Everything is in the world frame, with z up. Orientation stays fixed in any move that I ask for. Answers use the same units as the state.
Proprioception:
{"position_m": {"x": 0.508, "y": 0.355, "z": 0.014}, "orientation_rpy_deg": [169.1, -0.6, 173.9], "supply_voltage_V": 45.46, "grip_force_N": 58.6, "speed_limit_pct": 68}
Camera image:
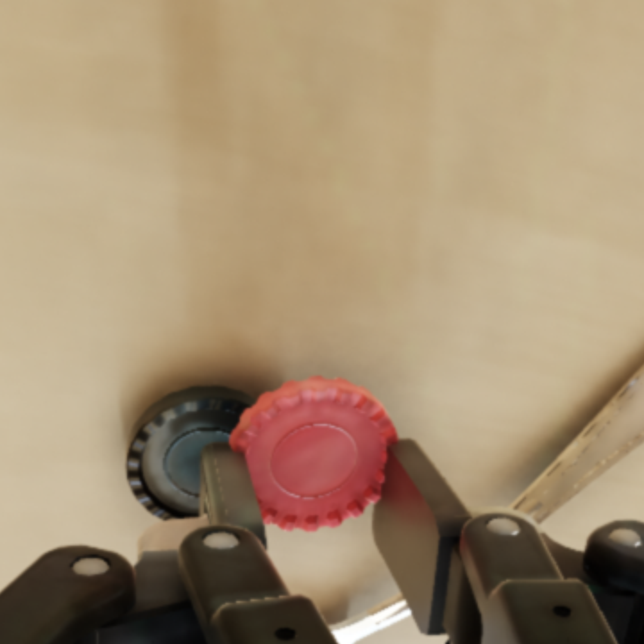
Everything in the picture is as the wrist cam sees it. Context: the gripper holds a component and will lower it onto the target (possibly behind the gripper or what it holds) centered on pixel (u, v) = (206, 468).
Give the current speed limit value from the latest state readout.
68%

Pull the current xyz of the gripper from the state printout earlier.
{"x": 0.508, "y": 0.355, "z": 0.014}

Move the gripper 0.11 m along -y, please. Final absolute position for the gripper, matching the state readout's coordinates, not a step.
{"x": 0.508, "y": 0.245, "z": 0.014}
